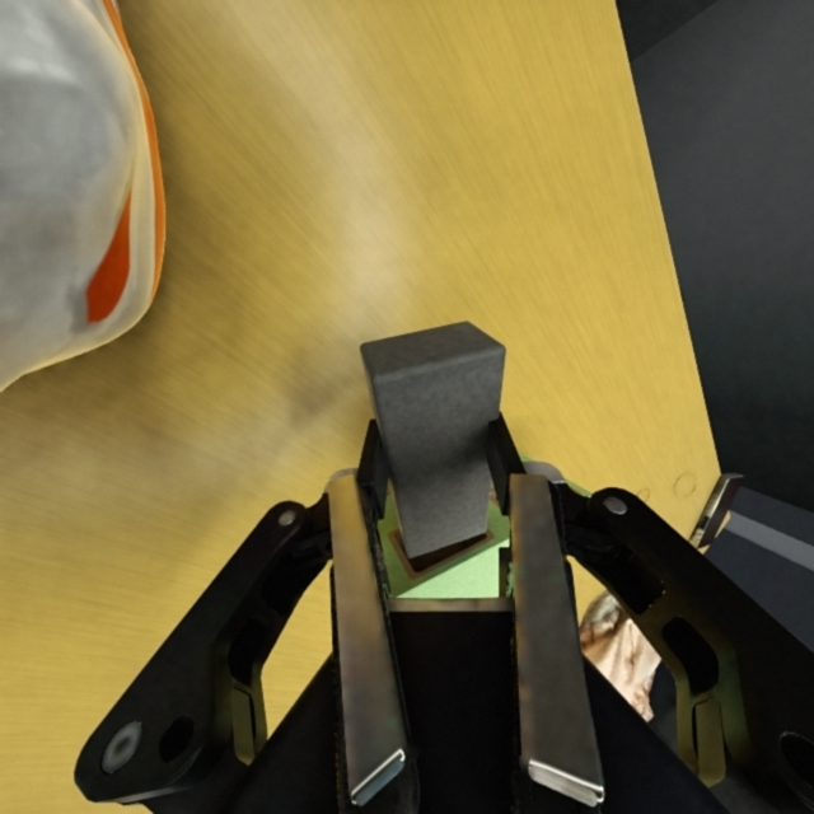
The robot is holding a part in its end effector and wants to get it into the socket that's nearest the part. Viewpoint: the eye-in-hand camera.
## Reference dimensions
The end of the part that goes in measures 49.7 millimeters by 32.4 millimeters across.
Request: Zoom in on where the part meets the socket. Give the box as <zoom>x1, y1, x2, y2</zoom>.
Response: <zoom>260, 250, 690, 680</zoom>
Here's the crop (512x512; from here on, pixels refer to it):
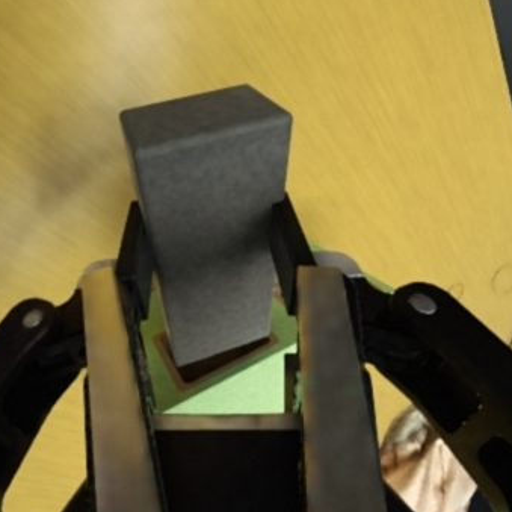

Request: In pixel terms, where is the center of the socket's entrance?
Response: (214, 339)

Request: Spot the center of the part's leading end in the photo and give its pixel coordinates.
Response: (213, 324)

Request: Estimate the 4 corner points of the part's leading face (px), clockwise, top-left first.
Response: (162, 313), (243, 287), (270, 337), (177, 368)

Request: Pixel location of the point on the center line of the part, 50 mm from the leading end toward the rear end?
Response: (208, 260)

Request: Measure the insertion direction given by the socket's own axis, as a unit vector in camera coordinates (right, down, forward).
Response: [0.11, 0.93, 0.36]

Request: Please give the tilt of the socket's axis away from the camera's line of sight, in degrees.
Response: 44 degrees

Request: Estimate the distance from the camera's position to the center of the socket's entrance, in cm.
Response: 19.7 cm

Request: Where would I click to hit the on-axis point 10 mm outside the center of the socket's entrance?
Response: (212, 324)

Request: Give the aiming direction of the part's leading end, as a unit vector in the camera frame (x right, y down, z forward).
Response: [0.11, 0.80, 0.58]

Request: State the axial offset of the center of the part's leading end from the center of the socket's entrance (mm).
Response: 7.5 mm

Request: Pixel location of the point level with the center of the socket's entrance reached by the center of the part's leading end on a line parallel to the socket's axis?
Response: (214, 335)

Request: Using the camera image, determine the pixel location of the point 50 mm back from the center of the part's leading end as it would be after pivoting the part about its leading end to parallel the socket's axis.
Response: (206, 242)

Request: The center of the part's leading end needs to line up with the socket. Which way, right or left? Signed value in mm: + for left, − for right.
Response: 0.5

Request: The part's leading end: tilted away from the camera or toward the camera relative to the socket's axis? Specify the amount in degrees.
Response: away, 15 degrees

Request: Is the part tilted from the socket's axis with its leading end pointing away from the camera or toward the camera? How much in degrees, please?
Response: away, 15 degrees

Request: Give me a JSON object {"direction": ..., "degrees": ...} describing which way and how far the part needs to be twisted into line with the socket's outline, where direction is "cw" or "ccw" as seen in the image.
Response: {"direction": "ccw", "degrees": 11}

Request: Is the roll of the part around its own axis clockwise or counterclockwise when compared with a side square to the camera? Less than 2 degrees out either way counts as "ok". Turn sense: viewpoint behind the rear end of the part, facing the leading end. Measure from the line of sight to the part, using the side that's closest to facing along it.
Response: counterclockwise

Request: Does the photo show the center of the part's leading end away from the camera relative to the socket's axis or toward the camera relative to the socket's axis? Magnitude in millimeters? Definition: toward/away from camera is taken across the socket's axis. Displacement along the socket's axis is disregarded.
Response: away, 2.7 mm

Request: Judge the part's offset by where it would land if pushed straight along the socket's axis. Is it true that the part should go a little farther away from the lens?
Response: No
